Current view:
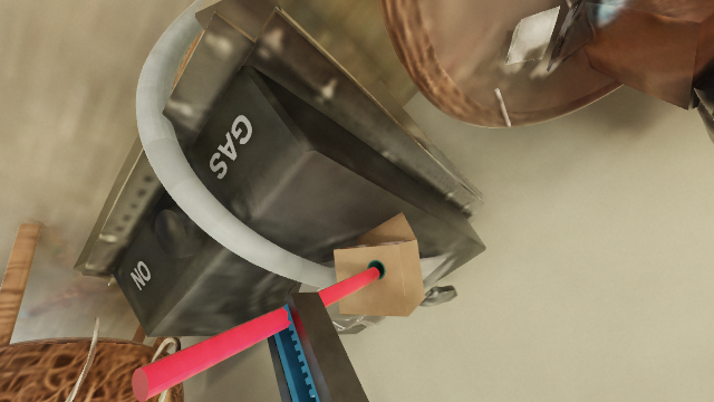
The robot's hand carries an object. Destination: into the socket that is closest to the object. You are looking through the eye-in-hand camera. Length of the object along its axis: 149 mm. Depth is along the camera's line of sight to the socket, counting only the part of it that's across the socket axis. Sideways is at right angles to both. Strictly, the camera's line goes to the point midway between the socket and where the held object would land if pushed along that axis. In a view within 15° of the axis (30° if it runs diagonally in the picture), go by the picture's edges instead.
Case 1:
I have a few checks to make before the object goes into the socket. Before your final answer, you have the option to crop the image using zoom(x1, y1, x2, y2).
zoom(300, 210, 420, 330)
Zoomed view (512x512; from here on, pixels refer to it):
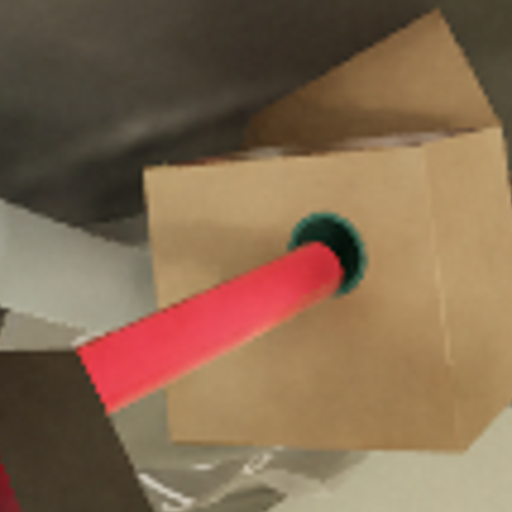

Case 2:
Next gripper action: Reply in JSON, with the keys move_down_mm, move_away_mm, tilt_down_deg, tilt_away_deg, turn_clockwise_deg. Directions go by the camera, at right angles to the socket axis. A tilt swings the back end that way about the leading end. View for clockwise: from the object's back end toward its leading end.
{"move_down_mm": -1.9, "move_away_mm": -2.1, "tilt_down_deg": -1, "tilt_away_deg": 0, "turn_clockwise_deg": 0}
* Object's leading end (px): [315, 271]
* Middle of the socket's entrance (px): [327, 254]
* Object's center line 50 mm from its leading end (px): [171, 339]
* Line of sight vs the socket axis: 25°
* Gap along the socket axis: 3 mm
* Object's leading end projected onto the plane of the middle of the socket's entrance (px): [321, 268]
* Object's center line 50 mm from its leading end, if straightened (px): [167, 334]
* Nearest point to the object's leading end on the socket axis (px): [320, 256]
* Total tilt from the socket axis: 1°
